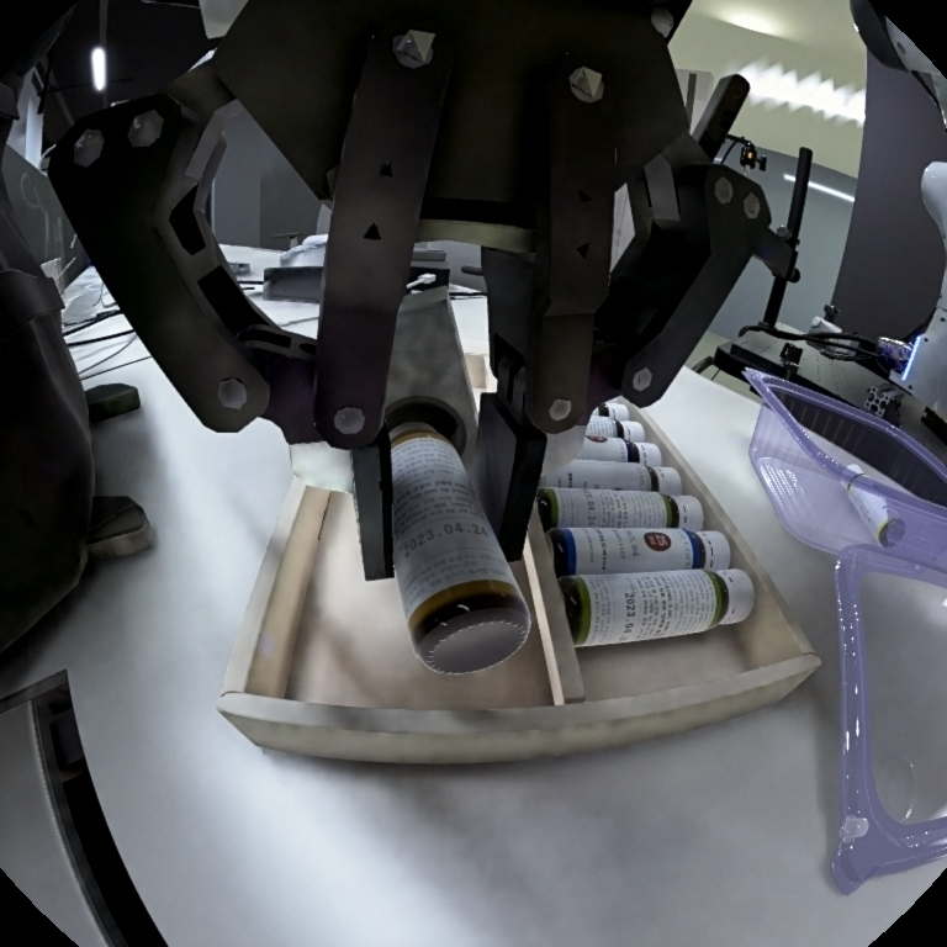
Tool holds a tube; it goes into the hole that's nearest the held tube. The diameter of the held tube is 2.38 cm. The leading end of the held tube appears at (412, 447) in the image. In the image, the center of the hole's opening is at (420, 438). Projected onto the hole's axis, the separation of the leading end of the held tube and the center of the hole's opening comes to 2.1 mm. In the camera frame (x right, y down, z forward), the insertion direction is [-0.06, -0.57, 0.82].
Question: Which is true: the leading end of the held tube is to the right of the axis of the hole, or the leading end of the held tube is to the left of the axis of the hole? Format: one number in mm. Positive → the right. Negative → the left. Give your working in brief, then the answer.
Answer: Leading end at (412, 447), hole at (420, 438)
Gap along the axis ≈ 2.1 mm
Pushed straight in, it lands at (412, 443)
Its miss has a component of 6.8 px to the left
Scale that way ≈ 3.21 px/mm
Offset = 6.8 / 3.21 = 2.1 mm
So: -2.1

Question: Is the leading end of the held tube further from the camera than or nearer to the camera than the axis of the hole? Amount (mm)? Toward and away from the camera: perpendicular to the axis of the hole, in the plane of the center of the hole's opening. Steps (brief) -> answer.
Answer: Leading end at (412, 447), hole at (420, 438)
Gap along the axis ≈ 2.1 mm
Pushed straight in, it lands at (412, 443)
Its miss has a component of 6.3 px further from the camera
Scale that way ≈ 2.77 px/mm
Offset = 6.3 / 2.77 = 2.3 mm
So: 2.3 mm further

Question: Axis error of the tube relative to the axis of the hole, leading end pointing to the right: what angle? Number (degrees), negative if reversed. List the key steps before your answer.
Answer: Leading end at (412, 447)
50 mm back along its center line: (450, 568)
If it were straight, that would be at (399, 568)
The difference has a component of 51.2 px to the right
At about 4.6 px/mm, that's 51.2 / 4.6 = 11.1 mm
Its back end leans asin(11.1 / 50) = 13° that way, so its leading end points to the left
So: -13
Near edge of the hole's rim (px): (424, 401)
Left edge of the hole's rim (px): (380, 433)
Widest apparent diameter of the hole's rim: 80 px
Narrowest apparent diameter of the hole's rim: 69 px
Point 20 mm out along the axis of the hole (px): (416, 475)
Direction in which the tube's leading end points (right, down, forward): [-0.28, -0.58, 0.77]
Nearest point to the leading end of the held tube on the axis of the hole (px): (419, 441)
